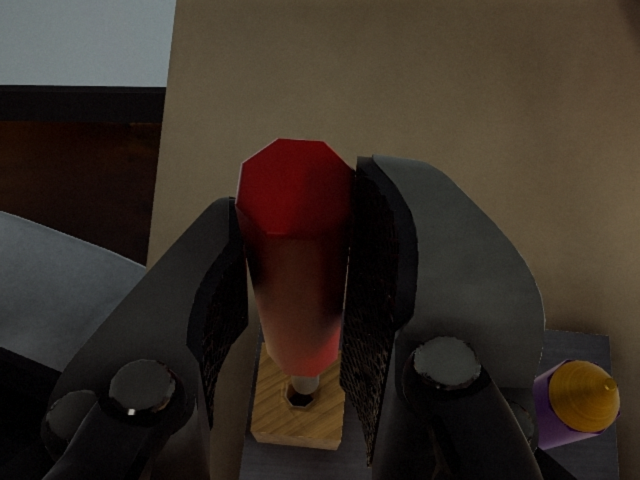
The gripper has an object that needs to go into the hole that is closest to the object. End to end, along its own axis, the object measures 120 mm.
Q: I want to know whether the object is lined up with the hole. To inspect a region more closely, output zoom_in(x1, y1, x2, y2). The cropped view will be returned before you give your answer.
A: zoom_in(250, 330, 350, 430)
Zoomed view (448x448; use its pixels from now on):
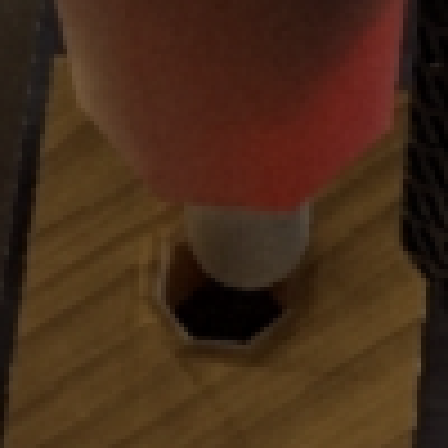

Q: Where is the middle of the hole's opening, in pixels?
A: (226, 269)

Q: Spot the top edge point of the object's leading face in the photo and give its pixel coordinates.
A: (249, 171)

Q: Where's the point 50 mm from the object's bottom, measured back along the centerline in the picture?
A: (237, 3)

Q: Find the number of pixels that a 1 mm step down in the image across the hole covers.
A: 13.5

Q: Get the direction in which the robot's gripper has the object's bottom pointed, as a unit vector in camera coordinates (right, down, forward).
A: [-0.01, 0.44, 0.90]

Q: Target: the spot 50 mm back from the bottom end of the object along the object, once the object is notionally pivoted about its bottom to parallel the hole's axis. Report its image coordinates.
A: (246, 61)

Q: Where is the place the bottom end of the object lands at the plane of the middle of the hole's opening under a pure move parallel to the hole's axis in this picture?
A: (249, 267)

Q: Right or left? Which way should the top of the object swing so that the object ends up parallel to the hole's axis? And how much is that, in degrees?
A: Right, 0.6 degrees

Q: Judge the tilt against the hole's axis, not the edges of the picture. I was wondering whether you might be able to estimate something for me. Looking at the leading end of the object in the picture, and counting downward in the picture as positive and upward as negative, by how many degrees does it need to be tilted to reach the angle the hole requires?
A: -3.7°

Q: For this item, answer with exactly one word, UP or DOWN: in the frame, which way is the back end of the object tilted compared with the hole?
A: UP

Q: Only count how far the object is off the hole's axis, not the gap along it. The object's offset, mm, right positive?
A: 1.8 mm

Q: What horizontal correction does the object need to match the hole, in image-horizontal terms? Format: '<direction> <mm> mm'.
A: left 1.8 mm

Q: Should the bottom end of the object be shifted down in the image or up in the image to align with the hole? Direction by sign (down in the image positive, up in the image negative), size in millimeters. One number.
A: 0.1
